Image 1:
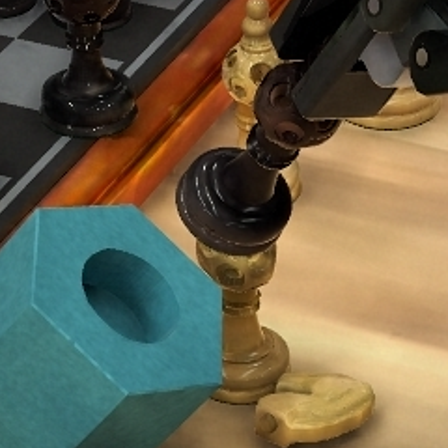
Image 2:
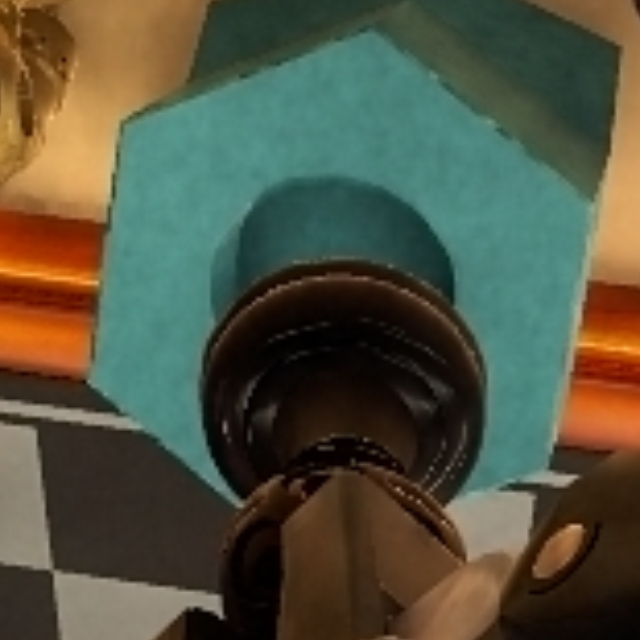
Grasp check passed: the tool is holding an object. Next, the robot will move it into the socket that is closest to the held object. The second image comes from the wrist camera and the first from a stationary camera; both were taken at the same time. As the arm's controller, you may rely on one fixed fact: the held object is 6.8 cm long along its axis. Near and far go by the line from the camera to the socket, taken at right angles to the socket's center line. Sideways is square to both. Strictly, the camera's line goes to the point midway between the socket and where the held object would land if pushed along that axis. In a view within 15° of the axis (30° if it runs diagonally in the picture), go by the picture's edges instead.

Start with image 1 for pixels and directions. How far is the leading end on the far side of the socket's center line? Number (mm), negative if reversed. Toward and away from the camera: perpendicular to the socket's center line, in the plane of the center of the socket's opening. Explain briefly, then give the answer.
Image 1: leading end at (227, 210), socket at (131, 295)
Image 2: leading end at (342, 387), socket at (331, 296)
Let g be the gap along the axis, d the offset away from image 1's camera, and s the offset to the right in image 1
s ≈ 2.8 mm
In image 1 it looks 31.1 mm out along the axis: 0.77 g + 0.64 d = 31.1
In image 2 it looks 6.3 mm across the axis (right is positive): -0.88 d - 0.47 s = 6.3
Solving: g = 47.6 mm, d = -8.7 mm
Final answer: -8.7

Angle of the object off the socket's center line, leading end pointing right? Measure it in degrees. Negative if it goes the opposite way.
7

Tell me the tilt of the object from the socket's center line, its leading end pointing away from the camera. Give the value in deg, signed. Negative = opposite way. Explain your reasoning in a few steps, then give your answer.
If it were straight, the object would be seen about 53° from end-on
It's seen about 43° from end-on
Its rear end leans 53 - 43 = 10° toward the camera, so its leading end points away from the camera
Final answer: 10

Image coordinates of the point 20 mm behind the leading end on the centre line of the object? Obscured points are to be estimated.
(259, 162)

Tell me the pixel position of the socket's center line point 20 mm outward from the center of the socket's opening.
(173, 251)

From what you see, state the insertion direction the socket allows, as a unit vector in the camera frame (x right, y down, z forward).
[-0.57, 0.57, 0.59]

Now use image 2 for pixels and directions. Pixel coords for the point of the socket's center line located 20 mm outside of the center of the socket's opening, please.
(301, 334)

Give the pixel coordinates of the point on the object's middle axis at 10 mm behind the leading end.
(342, 428)

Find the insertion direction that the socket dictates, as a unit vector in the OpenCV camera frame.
[0.23, -0.19, 0.95]

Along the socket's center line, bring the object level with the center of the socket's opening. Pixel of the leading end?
(406, 287)

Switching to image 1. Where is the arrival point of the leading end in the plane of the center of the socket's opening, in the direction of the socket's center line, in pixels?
(123, 318)

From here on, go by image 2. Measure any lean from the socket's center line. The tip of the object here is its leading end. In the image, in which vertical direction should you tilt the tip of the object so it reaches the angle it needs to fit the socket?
Down

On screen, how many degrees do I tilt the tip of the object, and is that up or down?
8°, down
